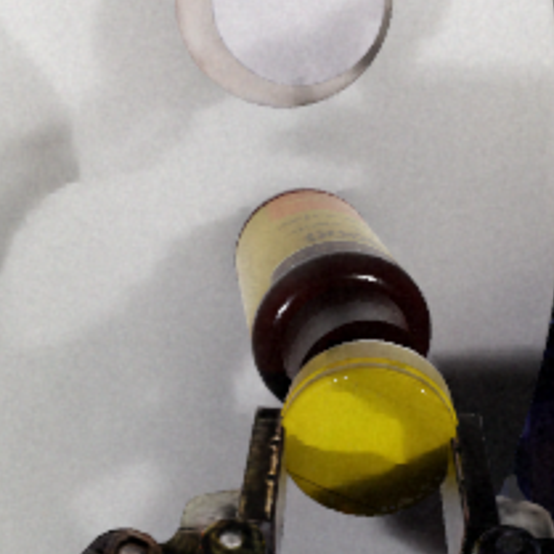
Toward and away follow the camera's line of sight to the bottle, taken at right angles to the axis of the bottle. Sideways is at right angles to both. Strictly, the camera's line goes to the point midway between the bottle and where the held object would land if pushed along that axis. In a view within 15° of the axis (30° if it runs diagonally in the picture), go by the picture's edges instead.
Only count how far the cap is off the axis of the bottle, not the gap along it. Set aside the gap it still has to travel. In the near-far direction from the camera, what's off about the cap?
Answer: It's too far from the camera.
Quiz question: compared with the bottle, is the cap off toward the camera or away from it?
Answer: Away from it
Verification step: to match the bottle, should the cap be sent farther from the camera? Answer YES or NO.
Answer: NO
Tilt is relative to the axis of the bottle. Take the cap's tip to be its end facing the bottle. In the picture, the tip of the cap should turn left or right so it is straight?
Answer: left
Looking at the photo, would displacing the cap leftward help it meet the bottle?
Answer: No
